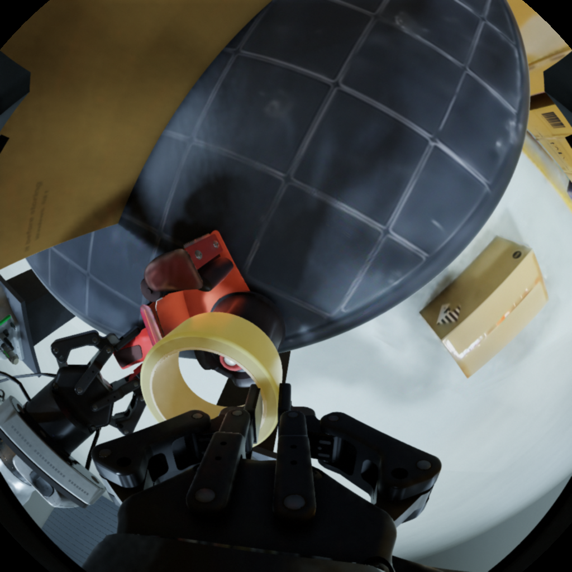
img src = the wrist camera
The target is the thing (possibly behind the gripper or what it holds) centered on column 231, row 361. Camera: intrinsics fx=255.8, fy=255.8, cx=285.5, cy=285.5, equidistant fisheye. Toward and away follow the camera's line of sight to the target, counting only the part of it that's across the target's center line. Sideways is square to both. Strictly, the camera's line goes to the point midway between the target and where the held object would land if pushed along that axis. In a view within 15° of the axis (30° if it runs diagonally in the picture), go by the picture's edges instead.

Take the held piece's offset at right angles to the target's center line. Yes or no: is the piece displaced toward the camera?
No

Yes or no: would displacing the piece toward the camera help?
Yes

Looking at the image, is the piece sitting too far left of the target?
Yes

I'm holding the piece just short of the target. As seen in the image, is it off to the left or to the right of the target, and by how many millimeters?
To the left, 4.5 mm

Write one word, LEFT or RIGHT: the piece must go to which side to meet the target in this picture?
RIGHT

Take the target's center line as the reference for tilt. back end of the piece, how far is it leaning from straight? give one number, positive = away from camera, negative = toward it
-13°
